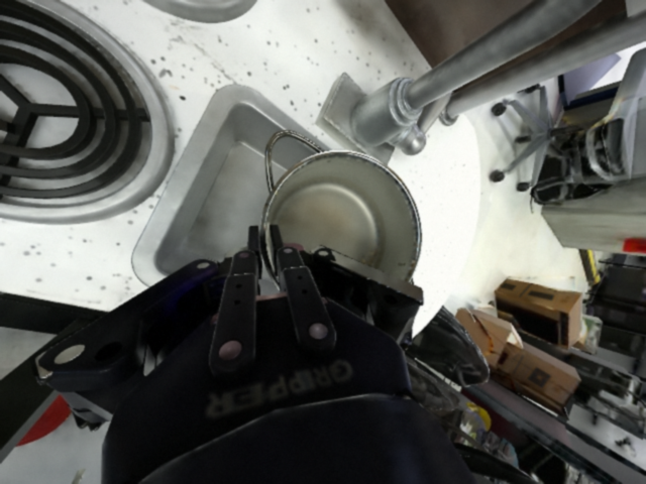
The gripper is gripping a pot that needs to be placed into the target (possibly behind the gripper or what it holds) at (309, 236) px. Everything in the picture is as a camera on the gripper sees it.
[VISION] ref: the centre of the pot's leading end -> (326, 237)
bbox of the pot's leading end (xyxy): [275, 187, 372, 287]
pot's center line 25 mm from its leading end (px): (334, 237)
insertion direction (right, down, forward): [-0.45, -0.14, 0.88]
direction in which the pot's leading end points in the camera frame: [-0.26, 0.00, 0.96]
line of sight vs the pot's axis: 16°

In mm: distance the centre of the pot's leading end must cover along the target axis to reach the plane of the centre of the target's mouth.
Hard to tell at this size: probably 0 to 22 mm. A closer look would help.
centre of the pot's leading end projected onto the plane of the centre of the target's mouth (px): (321, 236)
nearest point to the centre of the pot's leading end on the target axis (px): (314, 237)

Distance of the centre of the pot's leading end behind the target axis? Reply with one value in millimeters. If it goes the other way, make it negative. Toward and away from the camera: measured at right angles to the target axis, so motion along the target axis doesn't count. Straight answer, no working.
13.7

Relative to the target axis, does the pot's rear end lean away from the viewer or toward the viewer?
toward

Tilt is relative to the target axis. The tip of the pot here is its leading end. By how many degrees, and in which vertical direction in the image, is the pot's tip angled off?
5° down

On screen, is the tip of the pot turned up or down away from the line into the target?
down
